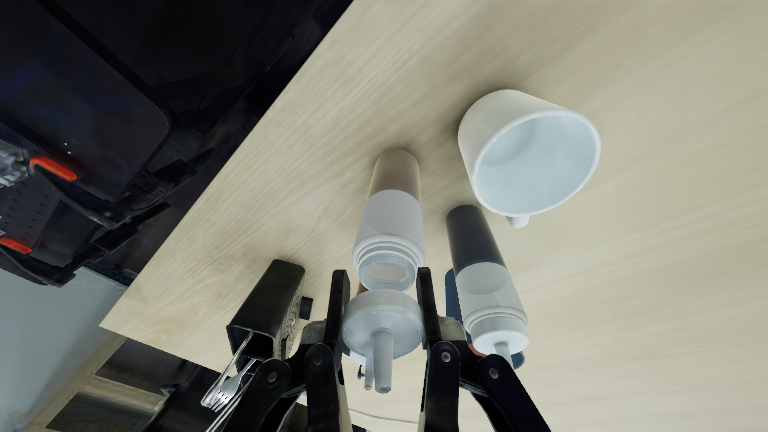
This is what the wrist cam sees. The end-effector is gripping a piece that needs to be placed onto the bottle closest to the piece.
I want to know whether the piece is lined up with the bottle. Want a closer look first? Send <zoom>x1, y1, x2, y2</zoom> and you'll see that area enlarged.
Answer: <zoom>320, 190, 560, 430</zoom>
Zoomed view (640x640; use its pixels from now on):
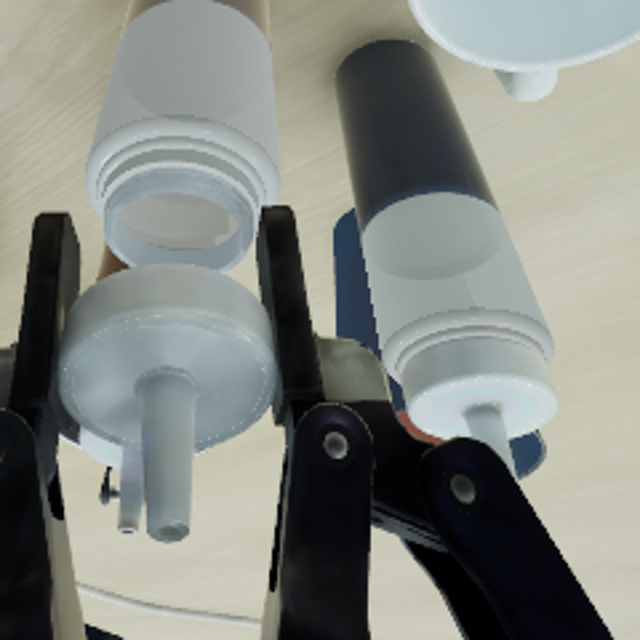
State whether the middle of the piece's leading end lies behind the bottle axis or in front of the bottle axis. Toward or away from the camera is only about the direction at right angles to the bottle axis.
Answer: in front
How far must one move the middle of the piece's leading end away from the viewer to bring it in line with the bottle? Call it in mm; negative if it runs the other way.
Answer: 4.1
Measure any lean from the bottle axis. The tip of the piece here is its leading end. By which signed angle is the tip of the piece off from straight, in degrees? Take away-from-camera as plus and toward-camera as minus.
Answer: +10°
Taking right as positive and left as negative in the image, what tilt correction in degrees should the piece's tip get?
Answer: 5°
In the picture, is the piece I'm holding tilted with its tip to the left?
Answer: Yes
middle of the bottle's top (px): [176, 237]
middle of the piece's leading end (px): [167, 338]
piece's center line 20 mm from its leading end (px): [167, 441]
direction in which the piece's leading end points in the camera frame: [-0.01, -0.47, 0.88]
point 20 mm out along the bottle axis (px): [169, 317]
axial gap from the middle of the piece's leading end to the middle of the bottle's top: 26.8 mm
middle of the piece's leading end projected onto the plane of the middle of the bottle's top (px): [177, 226]
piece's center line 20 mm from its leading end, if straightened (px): [156, 450]
